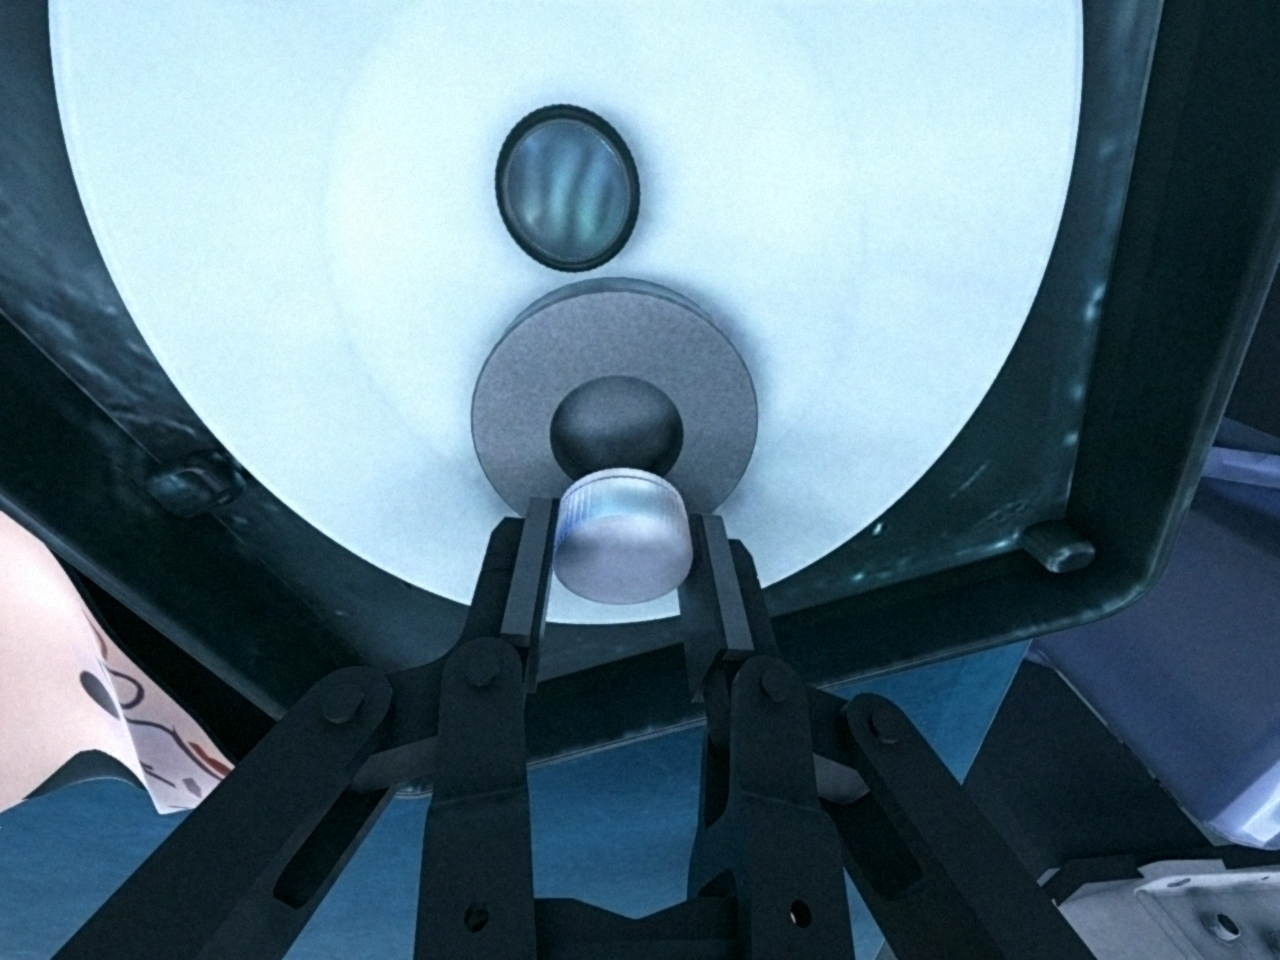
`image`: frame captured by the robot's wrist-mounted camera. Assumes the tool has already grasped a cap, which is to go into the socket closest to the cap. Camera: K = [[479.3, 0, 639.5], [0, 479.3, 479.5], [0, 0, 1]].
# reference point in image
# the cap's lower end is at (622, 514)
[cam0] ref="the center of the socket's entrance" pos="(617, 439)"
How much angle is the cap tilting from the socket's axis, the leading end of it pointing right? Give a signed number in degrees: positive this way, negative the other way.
2
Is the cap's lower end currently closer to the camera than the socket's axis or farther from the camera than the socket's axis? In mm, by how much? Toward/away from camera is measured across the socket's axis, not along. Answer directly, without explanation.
14 mm farther
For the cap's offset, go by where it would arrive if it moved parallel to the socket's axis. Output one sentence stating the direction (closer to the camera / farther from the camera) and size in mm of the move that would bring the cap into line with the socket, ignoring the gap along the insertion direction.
Move it 14 mm closer to the camera.
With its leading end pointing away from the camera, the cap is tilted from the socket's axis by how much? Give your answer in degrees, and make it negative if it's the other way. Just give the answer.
-10
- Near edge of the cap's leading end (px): (619, 467)
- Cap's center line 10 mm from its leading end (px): (622, 544)
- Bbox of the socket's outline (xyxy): [549, 375, 683, 494]
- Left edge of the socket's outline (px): (550, 442)
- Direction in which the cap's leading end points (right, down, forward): [-0.03, -0.67, 0.74]
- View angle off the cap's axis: 46°
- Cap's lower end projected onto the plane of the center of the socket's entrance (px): (620, 483)
